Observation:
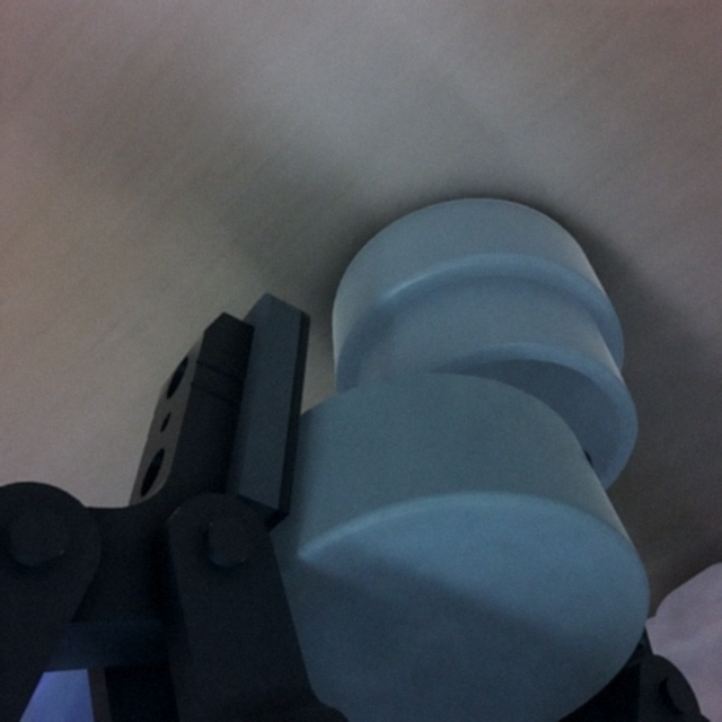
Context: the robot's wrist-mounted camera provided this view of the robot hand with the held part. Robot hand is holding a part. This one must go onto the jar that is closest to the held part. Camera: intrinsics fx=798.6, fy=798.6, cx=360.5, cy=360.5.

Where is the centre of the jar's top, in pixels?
[500, 452]
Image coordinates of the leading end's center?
[412, 517]
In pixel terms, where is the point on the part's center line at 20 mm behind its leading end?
[440, 630]
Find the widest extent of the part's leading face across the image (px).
360 px
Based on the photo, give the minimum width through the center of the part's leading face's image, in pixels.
251 px
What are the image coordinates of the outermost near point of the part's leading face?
[374, 380]
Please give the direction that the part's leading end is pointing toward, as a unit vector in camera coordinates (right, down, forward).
[-0.12, -0.57, 0.81]
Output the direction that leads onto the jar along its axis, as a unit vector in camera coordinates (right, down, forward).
[-0.06, -0.63, 0.78]
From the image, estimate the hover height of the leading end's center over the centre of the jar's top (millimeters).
11.6 mm
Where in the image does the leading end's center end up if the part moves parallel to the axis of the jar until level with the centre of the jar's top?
[404, 461]
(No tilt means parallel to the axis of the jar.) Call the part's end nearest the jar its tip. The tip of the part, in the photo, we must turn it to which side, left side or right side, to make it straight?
right
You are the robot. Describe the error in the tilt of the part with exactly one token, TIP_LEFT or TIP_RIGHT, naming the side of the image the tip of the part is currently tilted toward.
TIP_LEFT
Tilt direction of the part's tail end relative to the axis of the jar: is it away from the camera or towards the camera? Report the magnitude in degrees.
Towards, 3°
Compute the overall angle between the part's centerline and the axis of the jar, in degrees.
5°
